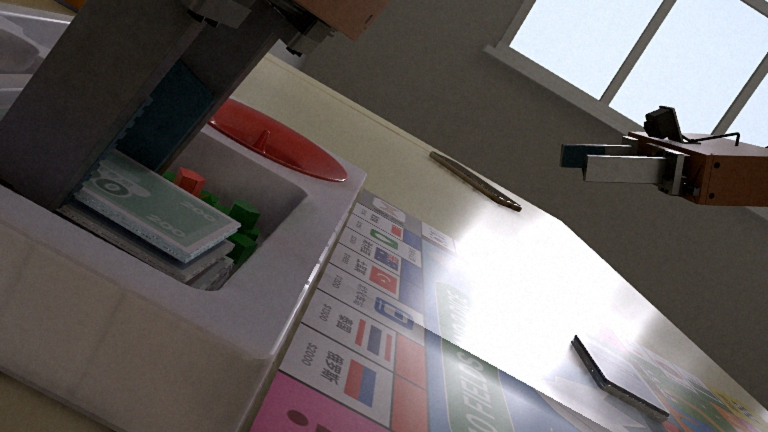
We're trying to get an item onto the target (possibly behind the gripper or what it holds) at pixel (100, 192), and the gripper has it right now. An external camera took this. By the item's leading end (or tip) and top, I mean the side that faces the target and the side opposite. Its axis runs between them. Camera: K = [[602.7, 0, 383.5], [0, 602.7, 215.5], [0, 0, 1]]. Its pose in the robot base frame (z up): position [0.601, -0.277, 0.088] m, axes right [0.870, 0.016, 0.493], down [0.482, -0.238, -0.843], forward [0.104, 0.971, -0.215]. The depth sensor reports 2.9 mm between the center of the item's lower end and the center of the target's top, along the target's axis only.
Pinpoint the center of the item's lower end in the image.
[102, 180]

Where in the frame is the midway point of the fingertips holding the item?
[79, 170]

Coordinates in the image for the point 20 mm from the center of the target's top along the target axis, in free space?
[127, 136]

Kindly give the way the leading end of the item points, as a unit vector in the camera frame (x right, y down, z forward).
[-0.50, 0.84, 0.23]

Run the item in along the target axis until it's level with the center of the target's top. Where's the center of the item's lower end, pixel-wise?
[99, 187]

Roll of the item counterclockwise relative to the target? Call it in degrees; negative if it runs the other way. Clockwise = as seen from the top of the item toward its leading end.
-1

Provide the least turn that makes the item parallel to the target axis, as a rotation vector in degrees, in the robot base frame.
[-1, 0, 0]

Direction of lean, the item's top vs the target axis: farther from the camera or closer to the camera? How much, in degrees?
Closer, 1 deg

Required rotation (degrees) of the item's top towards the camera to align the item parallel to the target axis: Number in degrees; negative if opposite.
-1

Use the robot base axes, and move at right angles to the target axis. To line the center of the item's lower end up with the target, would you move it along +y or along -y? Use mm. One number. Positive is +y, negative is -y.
-2.7

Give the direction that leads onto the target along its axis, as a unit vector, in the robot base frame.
[0.00, 0.00, -1.00]

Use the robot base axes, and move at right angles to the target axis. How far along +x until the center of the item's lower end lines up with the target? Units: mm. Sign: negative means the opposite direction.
2.0

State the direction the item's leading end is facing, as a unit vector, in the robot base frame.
[0.00, 0.02, -1.00]

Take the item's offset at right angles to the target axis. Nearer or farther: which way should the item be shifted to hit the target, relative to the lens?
Nearer

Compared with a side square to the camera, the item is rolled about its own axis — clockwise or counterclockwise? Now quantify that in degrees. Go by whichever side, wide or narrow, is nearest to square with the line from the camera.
Clockwise, 25 deg
